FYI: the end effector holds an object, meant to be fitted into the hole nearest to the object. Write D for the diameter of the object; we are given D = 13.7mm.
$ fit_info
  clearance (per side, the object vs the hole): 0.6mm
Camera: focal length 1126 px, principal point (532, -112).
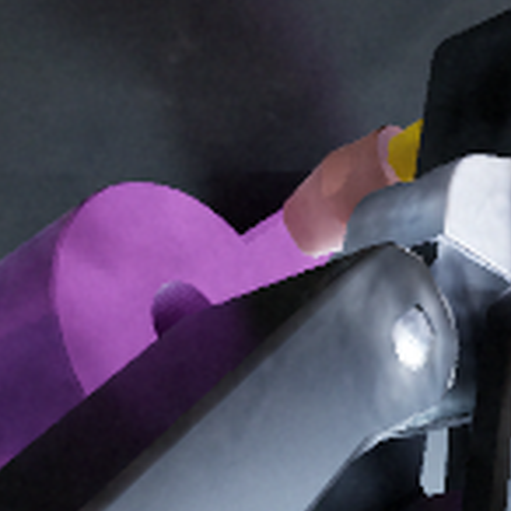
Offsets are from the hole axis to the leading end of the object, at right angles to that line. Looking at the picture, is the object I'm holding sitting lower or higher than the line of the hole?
higher
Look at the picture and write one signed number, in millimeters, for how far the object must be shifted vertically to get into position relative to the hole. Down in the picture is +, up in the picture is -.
+2.8 mm
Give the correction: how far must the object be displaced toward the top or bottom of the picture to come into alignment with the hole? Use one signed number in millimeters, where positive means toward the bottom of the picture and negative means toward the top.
+2.8 mm
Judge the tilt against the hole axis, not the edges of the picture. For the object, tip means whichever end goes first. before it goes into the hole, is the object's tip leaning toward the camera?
no
